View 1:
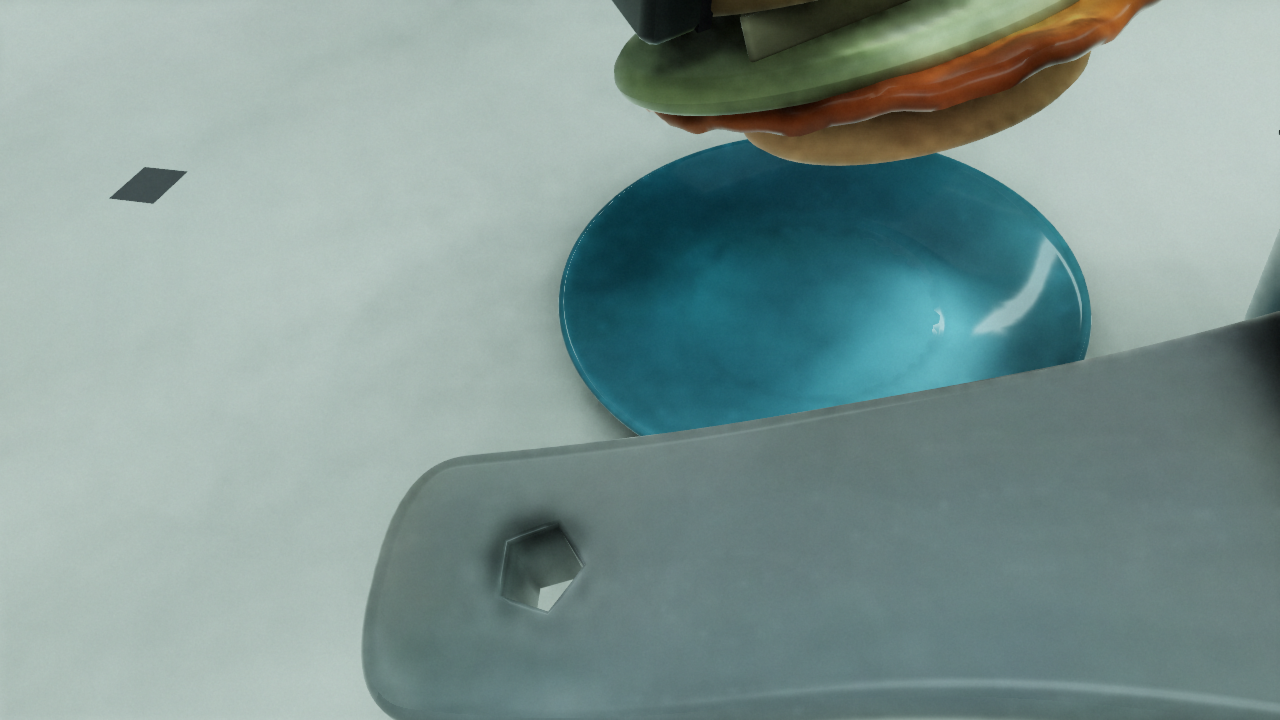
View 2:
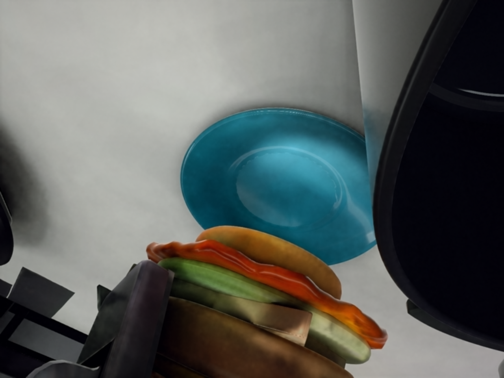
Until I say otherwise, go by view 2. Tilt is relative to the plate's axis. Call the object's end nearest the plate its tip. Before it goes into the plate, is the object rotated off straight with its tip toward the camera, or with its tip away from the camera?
It's rotated with its tip toward the camera.

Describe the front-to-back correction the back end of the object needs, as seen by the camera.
Leaning toward the camera

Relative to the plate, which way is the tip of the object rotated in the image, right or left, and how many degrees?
Right, 7.0 degrees

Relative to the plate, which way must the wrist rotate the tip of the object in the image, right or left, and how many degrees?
Left, 7.0 degrees

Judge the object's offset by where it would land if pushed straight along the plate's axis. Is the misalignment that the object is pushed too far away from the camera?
No
